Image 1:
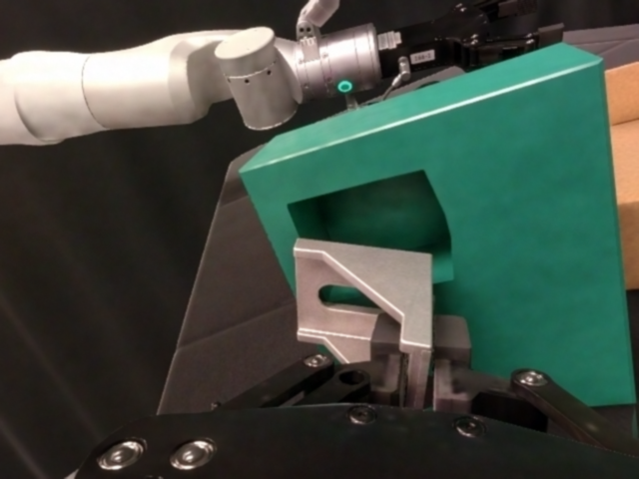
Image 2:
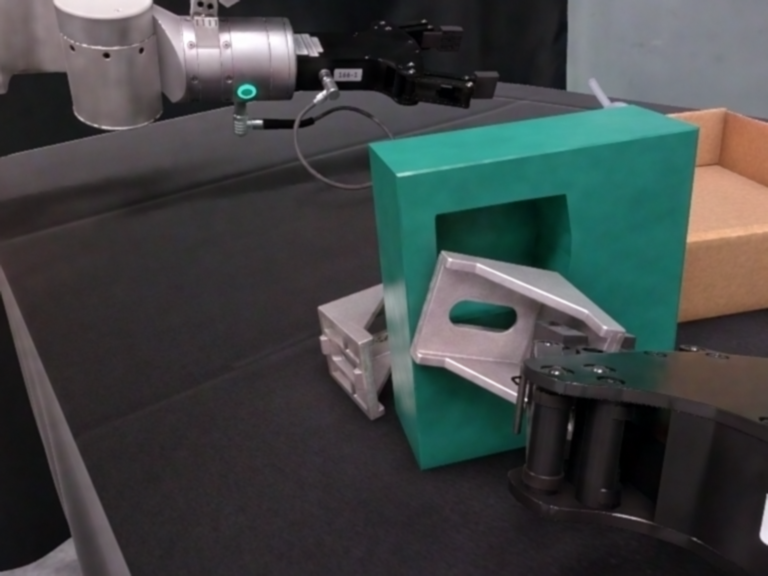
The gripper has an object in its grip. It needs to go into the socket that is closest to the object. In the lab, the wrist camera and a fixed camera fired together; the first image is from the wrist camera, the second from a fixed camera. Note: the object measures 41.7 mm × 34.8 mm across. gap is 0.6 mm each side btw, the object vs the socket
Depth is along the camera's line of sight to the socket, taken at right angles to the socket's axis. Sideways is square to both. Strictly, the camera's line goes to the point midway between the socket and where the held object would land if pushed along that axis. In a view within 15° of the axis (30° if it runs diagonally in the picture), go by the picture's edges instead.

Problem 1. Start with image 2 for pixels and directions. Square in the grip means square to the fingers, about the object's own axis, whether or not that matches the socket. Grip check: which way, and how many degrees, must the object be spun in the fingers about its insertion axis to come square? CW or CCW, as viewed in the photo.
CCW 5°
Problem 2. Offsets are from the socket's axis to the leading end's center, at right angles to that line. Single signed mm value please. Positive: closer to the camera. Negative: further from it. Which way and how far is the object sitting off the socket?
-7.9
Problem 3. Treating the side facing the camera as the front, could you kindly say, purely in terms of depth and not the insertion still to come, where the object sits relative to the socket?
Behind it
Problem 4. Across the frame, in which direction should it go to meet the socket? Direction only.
right
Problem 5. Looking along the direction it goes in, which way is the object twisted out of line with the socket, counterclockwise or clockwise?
It's twisted 20° clockwise out of line.
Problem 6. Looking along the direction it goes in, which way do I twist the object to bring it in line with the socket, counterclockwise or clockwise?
Twist it 20° counterclockwise.
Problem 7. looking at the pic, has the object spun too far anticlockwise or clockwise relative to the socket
clockwise
